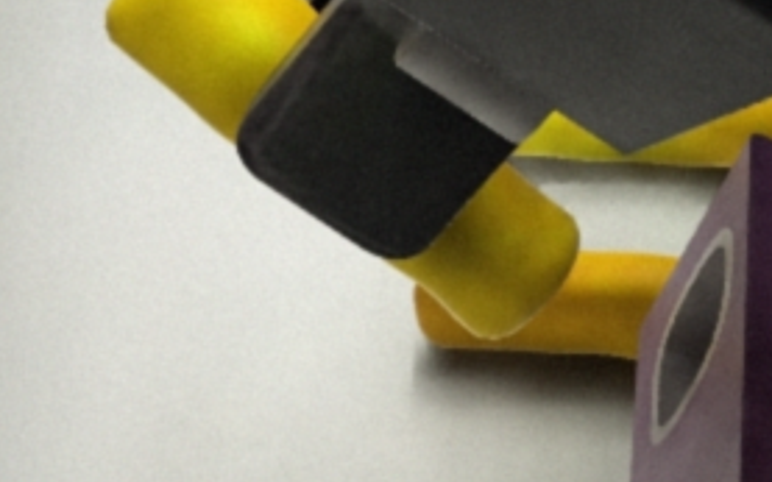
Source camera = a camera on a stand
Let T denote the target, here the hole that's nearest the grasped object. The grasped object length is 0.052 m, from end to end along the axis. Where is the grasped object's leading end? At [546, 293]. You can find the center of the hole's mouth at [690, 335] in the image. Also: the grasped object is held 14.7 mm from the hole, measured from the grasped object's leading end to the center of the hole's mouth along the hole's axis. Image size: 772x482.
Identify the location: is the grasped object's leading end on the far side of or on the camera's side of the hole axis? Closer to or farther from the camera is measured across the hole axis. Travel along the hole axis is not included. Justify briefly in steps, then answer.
Leading end at [546, 293], hole at [690, 335]
Gap along the axis ≈ 14.7 mm
Pushed straight in, it lands at [679, 338]
Its miss has a component of 9.2 px away from the camera
Scale that way ≈ 2.39 px/mm
Offset = 9.2 / 2.39 = 3.8 mm
Answer: Far side
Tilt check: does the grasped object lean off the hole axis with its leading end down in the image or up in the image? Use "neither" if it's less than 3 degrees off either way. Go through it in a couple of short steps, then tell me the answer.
Leading end at [546, 293]
30 mm back along its center line: [317, 108]
If it were straight, that would be at [265, 198]
The difference has a component of 101.9 px up in the image
At about 10.1 px/mm, that's 101.9 / 10.1 = 10.1 mm
Its rear end leans asin(10.1 / 30) = 20° that way, so its leading end points down in the image
Answer: Down
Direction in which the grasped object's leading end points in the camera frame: [0.74, 0.62, 0.27]
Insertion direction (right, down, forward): [0.91, 0.32, 0.26]
